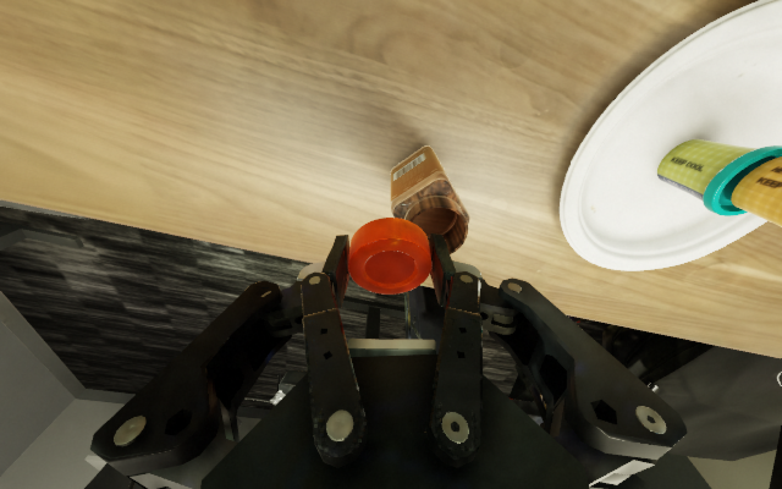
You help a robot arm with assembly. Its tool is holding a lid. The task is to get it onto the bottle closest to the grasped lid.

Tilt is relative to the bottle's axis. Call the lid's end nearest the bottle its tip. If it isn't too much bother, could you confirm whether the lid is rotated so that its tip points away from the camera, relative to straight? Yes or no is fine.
No
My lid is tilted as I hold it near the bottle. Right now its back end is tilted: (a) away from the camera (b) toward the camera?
a
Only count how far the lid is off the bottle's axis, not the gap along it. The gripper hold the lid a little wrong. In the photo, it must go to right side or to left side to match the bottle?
Right side
